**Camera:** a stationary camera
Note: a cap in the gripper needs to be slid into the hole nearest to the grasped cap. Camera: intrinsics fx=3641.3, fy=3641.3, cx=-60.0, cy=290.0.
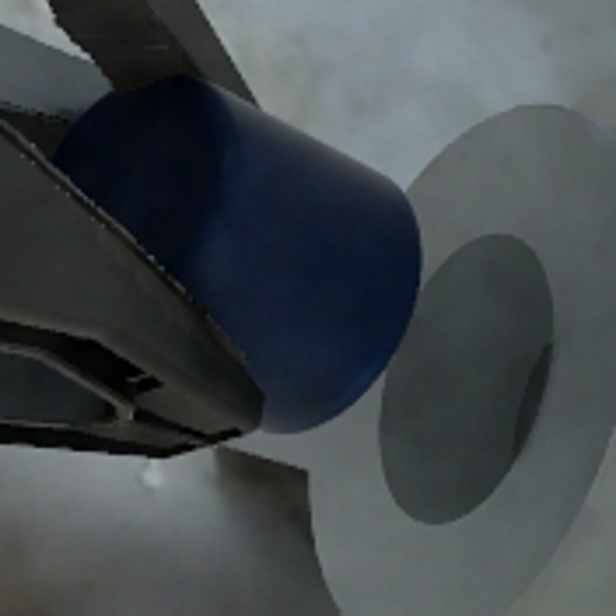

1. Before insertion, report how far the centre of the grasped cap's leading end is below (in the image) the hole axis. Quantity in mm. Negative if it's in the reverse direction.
-2.8
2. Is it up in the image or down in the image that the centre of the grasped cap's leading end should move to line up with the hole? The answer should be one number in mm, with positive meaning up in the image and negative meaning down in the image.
-2.8
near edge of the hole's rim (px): (541, 402)
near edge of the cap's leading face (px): (407, 332)
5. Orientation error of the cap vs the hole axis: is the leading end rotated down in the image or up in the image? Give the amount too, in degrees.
down, 7°
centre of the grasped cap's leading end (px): (315, 300)
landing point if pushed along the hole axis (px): (446, 341)
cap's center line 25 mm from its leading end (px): (120, 203)
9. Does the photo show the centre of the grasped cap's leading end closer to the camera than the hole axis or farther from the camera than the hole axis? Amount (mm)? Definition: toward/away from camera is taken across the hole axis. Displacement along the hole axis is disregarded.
farther, 4.8 mm
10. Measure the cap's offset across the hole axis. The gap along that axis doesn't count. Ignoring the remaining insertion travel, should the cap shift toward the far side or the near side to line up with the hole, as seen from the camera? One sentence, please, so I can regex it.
It should shift toward the near side.
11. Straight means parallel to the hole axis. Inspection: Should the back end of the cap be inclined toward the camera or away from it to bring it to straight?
The back end should be inclined 13° away from the camera.
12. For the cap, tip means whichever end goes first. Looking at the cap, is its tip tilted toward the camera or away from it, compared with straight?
away
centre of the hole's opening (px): (463, 378)
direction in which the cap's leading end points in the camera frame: [0.74, 0.34, 0.58]
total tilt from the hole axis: 15°
